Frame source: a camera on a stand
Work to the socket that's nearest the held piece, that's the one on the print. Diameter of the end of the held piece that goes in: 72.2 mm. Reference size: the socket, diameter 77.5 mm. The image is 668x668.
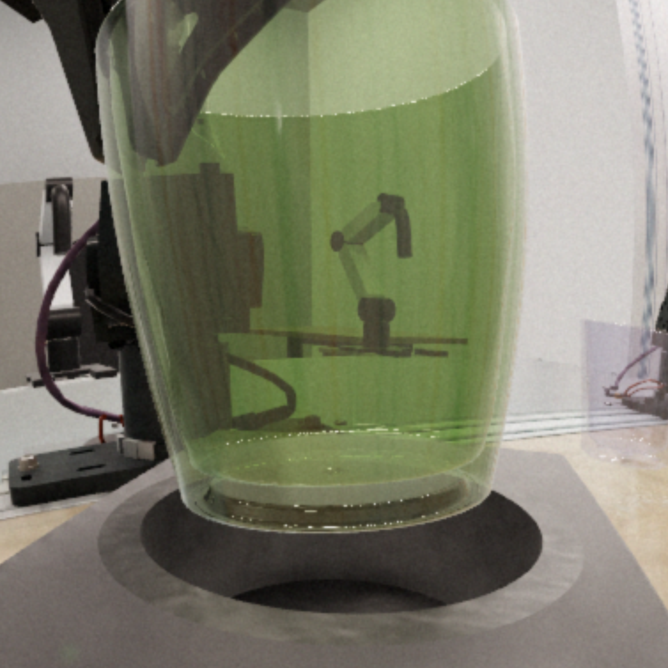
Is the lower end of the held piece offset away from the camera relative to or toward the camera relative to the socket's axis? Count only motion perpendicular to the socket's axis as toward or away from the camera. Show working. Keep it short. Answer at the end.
Lower end at (336, 486), socket at (341, 512)
Gap along the axis ≈ 3.5 mm
Pushed straight in, it lands at (336, 503)
Its miss has a component of 9.0 px away from the camera
Scale that way ≈ 1.71 px/mm
Offset = 9.0 / 1.71 = 5.3 mm
So: away
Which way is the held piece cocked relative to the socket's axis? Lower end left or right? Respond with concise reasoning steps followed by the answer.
Lower end at (336, 486)
50 mm back along its center line: (324, 234)
If it were straight, that would be at (338, 231)
The difference has a component of 13.6 px left
At about 5.37 px/mm, that's 13.6 / 5.37 = 2.5 mm
Its top leans asin(2.5 / 50) = 3° that way, so its lower end points right
So: right
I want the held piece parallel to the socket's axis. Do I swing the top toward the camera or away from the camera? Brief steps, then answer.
If it were straight, the held piece would be seen about 72° from end-on
It's seen about 76° from end-on
Its top leans 76 - 72 = 4° away from the camera, so its lower end points toward the camera
So: toward
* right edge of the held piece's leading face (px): (487, 484)
